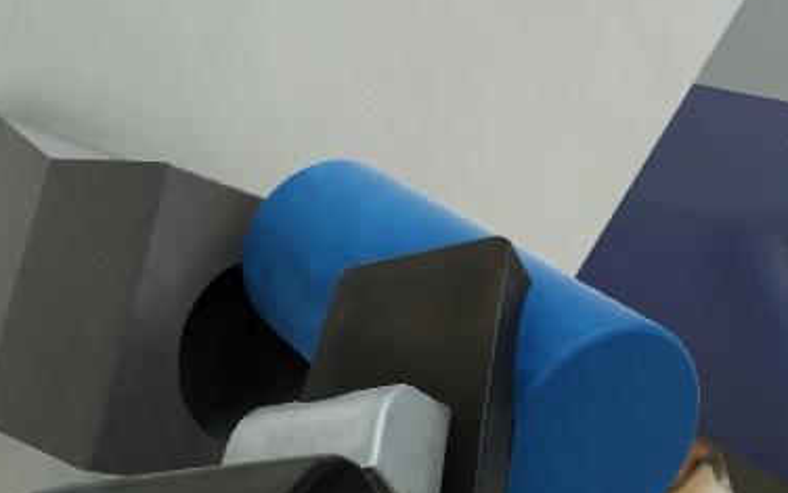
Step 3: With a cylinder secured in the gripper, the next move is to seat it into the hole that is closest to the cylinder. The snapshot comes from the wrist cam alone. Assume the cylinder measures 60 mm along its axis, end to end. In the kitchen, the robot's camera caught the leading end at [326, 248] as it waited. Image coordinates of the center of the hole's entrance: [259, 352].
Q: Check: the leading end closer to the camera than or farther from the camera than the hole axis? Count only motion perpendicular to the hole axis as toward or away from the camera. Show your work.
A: Leading end at [326, 248], hole at [259, 352]
Gap along the axis ≈ 9.6 mm
Pushed straight in, it lands at [286, 243]
Its miss has a component of 6.9 px farther from the camera
Scale that way ≈ 4.87 px/mm
Offset = 6.9 / 4.87 = 1.4 mm
Answer: farther

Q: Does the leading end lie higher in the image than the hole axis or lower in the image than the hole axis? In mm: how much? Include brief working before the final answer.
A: Leading end at [326, 248], hole at [259, 352]
Gap along the axis ≈ 9.6 mm
Pushed straight in, it lands at [286, 243]
Its miss has a component of 112.3 px up in the image
Scale that way ≈ 6.4 px/mm
Offset = 112.3 / 6.4 = 17.5 mm
Answer: 17.5 mm higher

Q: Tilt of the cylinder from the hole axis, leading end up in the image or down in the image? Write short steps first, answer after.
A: Leading end at [326, 248]
50 mm back along its center line: [540, 403]
If it were straight, that would be at [613, 282]
The difference has a component of 131.9 px down in the image
At about 8.74 px/mm, that's 131.9 / 8.74 = 15.1 mm
Its rear end leans asin(15.1 / 50) = 18° that way, so its leading end points up in the image
Answer: up

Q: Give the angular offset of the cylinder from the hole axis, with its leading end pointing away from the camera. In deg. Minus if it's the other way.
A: 8
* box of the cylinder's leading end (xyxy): [240, 157, 407, 335]
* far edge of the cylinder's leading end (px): [399, 268]
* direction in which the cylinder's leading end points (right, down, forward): [-0.47, -0.30, 0.83]
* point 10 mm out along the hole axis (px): [301, 363]
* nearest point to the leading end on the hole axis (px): [299, 362]
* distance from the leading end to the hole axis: 17.6 mm
